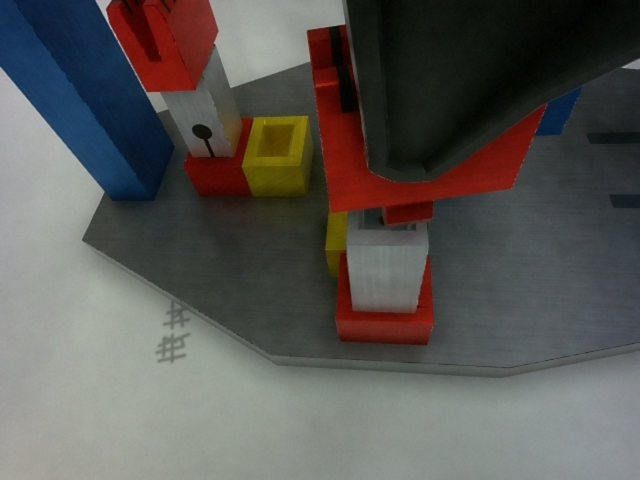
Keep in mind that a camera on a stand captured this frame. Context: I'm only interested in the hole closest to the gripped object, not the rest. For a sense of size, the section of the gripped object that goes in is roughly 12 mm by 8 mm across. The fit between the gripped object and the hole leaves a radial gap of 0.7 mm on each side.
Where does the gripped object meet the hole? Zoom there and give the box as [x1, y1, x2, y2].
[310, 130, 470, 290]
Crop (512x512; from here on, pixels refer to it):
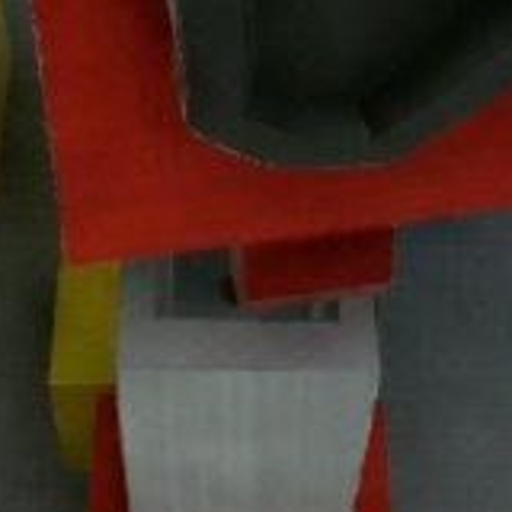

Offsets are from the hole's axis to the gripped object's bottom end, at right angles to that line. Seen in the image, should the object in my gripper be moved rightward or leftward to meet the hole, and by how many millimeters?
Leftward, 5.2 mm

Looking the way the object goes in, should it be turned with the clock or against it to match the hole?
With it

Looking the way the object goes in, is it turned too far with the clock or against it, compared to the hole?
Against it

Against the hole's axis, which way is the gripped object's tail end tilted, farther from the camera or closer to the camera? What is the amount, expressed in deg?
1° farther

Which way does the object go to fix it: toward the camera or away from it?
Away from the camera, 2.0 mm.

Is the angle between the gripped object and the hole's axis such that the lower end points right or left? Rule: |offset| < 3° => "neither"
neither

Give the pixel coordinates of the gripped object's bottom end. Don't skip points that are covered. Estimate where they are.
(305, 285)

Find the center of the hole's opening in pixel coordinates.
(245, 267)

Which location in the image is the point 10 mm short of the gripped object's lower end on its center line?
(314, 209)

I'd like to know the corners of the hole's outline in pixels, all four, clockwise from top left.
(164, 219), (328, 220), (332, 317), (160, 315)

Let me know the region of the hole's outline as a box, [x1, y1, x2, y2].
[160, 219, 332, 317]

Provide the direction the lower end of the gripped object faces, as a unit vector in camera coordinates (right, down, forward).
[0.10, 0.56, 0.82]

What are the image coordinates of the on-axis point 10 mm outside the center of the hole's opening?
(248, 192)

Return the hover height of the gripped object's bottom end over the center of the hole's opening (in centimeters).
0.06

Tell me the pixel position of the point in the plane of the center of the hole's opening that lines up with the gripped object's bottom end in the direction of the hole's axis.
(305, 289)

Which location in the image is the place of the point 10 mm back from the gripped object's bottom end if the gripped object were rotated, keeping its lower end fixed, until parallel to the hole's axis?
(313, 210)
